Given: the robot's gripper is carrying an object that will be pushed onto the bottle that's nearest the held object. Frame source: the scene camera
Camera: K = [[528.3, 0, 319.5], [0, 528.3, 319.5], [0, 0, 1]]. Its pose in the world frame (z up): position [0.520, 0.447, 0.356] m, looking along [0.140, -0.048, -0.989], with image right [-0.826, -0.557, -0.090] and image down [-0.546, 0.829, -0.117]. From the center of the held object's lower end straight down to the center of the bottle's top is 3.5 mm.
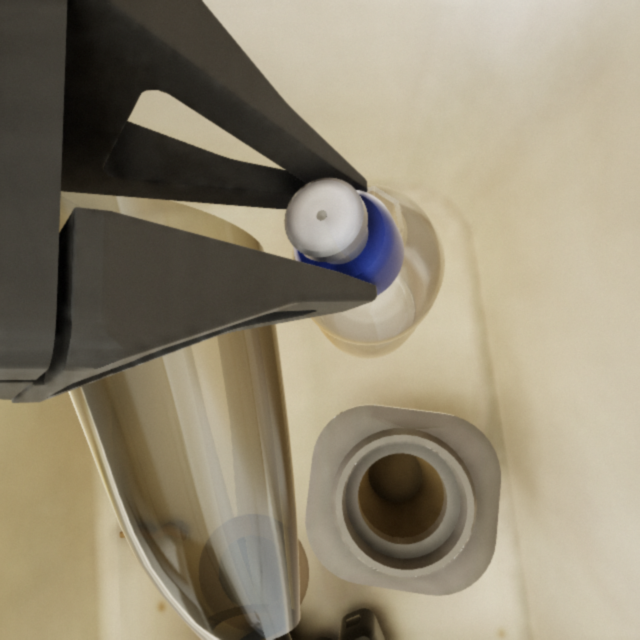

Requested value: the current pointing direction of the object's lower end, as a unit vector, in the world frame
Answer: [-0.22, -0.08, -0.97]
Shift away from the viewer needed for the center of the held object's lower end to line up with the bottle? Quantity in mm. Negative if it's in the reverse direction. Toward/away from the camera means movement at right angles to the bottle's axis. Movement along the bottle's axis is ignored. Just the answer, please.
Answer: 10.0
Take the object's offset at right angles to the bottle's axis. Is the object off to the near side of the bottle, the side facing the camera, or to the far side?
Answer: near
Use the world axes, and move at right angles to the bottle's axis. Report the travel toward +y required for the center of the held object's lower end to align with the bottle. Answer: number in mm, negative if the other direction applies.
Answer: -10.1
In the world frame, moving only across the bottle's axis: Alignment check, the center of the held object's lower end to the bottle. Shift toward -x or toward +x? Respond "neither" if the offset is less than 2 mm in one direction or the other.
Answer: +x
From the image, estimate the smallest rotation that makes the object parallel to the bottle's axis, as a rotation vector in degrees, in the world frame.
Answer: [5, -13, 0]
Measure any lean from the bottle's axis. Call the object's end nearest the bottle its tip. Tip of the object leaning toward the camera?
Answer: Yes
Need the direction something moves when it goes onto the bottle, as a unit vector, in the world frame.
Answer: [0.00, 0.00, -1.00]
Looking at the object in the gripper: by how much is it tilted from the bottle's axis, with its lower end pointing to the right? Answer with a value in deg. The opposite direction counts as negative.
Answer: 13
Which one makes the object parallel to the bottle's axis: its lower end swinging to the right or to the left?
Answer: Left
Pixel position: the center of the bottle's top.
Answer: (366, 221)
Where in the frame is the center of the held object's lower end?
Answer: (355, 254)
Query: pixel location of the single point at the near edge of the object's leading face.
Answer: (357, 301)
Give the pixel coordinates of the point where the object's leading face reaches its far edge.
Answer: (354, 208)
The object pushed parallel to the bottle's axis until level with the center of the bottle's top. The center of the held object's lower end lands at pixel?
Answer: (356, 257)
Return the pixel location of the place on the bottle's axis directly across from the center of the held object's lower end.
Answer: (366, 218)
